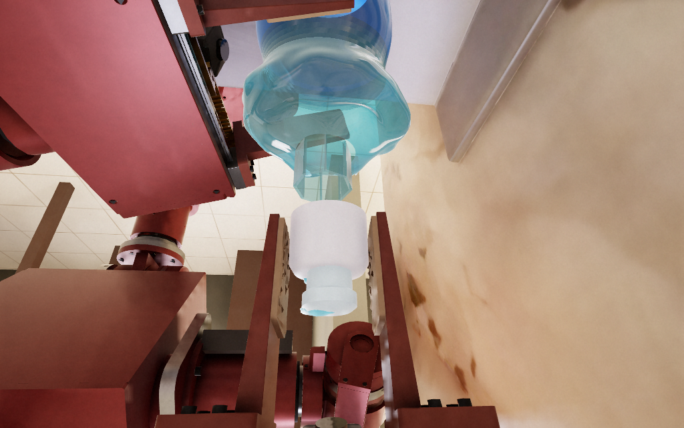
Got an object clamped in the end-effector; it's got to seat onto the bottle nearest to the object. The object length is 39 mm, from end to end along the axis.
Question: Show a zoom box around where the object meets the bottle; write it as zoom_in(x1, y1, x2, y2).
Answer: zoom_in(200, 120, 430, 350)
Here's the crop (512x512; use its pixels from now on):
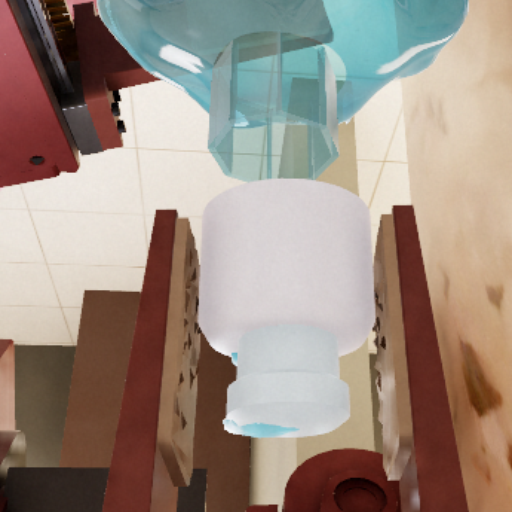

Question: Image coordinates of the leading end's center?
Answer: (286, 220)

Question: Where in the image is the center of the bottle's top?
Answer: (274, 152)

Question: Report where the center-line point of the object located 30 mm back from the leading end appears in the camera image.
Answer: (287, 380)

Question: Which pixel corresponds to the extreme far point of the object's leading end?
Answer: (286, 255)

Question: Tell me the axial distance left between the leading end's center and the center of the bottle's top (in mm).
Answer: 15.7 mm

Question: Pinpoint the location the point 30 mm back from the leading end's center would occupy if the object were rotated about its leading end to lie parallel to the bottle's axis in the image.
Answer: (287, 376)

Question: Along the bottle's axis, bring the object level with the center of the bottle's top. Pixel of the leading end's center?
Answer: (286, 151)

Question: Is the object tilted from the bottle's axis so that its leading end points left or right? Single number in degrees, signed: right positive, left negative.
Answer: 0

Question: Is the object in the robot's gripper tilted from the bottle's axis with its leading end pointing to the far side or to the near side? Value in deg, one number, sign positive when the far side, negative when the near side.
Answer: -4

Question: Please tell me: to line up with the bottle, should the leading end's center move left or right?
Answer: Left

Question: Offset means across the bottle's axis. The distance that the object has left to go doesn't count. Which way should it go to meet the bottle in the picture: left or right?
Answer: Left
